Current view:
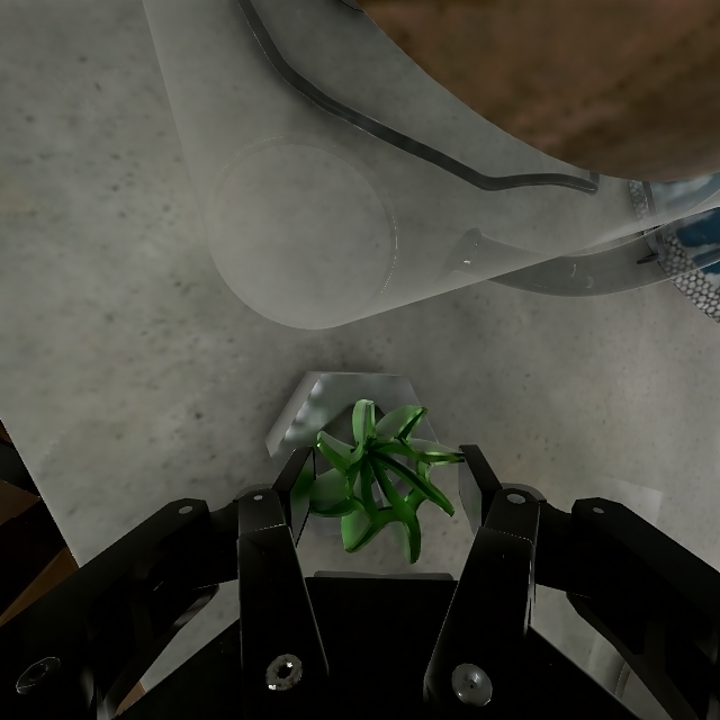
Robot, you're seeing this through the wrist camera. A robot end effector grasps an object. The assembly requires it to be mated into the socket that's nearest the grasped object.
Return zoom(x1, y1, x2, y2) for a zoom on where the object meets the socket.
zoom(260, 340, 480, 560)
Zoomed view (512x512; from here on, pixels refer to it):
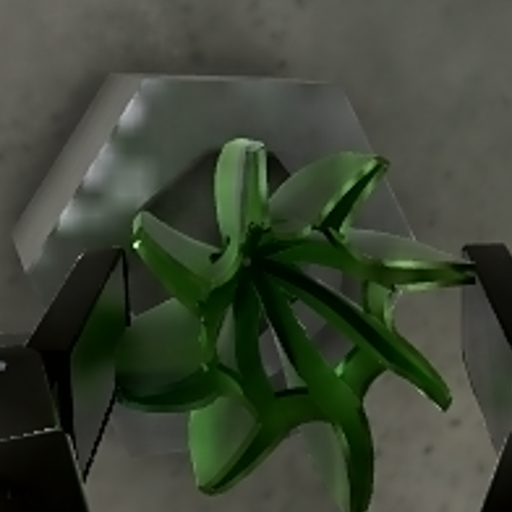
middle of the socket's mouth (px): (241, 263)
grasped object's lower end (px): (247, 261)
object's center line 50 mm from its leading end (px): (304, 331)
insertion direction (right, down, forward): [-0.33, 0.00, 0.95]
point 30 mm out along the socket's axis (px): (296, 303)
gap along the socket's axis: 3 mm
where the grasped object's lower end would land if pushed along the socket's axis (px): (242, 258)
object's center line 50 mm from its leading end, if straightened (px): (356, 339)

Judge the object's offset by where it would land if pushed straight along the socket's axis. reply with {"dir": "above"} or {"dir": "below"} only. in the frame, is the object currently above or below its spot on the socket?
{"dir": "above"}

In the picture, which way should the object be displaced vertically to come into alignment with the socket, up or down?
Down

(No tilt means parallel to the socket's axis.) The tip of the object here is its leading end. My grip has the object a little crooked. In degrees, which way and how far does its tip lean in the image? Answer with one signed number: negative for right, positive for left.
-10°

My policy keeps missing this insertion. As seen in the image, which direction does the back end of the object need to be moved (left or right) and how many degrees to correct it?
Right, 10 degrees

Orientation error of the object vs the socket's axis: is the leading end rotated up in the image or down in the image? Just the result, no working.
down

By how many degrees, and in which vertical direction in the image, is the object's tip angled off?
2° down
